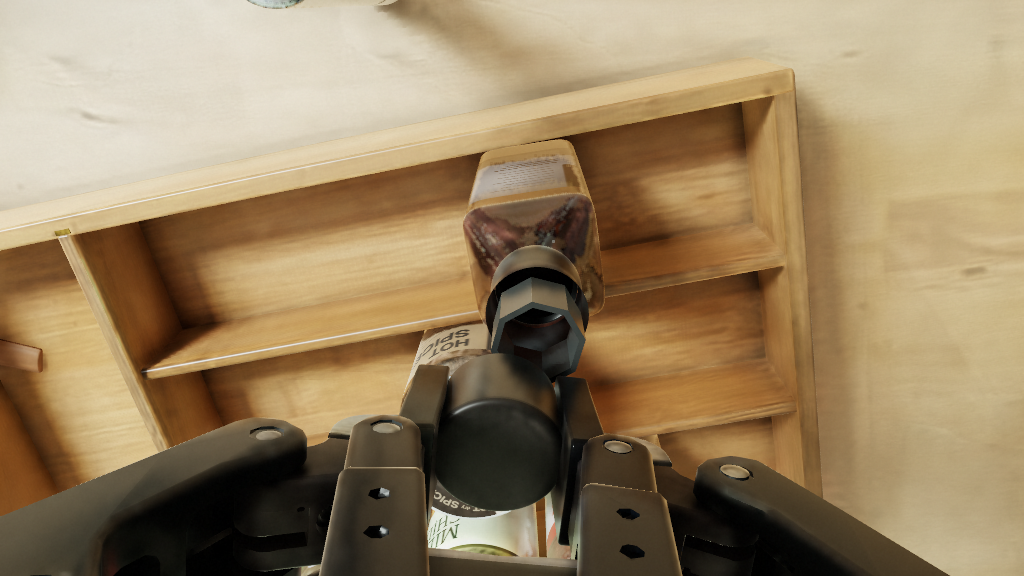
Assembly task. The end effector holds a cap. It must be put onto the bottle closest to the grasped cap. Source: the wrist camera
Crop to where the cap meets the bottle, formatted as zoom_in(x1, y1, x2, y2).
zoom_in(360, 230, 630, 500)
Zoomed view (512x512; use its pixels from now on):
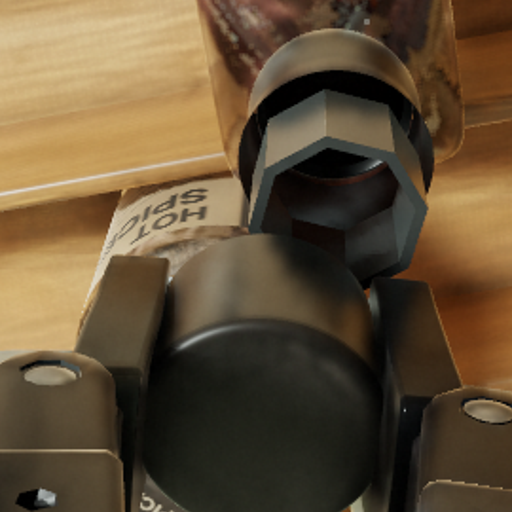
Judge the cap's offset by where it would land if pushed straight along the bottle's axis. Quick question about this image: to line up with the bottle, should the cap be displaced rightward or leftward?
It should be displaced rightward.
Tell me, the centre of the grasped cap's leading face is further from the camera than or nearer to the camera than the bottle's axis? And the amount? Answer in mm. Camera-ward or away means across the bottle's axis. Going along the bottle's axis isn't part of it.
further, 11 mm
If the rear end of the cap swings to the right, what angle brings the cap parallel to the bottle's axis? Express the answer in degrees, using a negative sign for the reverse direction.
-1
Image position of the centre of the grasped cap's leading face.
[264, 331]
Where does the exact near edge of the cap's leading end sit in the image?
[264, 233]
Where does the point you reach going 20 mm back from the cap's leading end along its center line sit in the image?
[261, 430]
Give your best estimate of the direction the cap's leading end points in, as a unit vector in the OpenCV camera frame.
[0.00, -0.38, 0.93]
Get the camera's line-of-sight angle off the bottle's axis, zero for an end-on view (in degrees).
26°
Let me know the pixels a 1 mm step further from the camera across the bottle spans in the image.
7.5
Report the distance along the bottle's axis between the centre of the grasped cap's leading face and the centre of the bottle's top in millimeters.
7 mm
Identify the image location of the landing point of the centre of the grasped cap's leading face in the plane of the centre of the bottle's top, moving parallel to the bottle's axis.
[266, 300]
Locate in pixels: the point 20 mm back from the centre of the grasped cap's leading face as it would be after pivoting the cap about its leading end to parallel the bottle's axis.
[258, 429]
